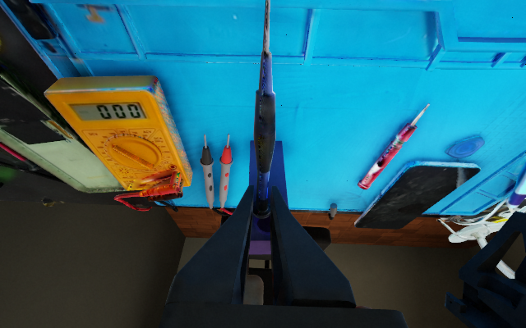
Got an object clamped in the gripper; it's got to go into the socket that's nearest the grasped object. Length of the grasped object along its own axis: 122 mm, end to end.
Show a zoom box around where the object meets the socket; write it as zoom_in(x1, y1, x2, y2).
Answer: zoom_in(190, 140, 310, 260)
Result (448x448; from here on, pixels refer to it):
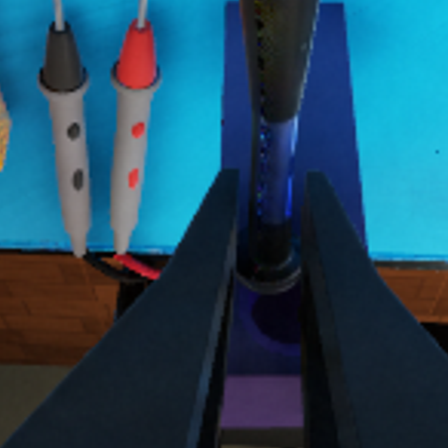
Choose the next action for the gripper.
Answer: Tilt the object's rear end 11° closer to the camera, pivoting on its leading end. Move the object 5.0 mm right and 1.5 mm closer to the camera. Then guide it straight in.
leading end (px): (267, 265)
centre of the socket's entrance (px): (292, 301)
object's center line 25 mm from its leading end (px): (271, 169)
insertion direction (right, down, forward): [-0.02, 0.62, 0.78]
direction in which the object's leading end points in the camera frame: [-0.03, 0.76, 0.65]
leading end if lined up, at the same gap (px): (294, 274)
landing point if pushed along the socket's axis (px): (266, 291)
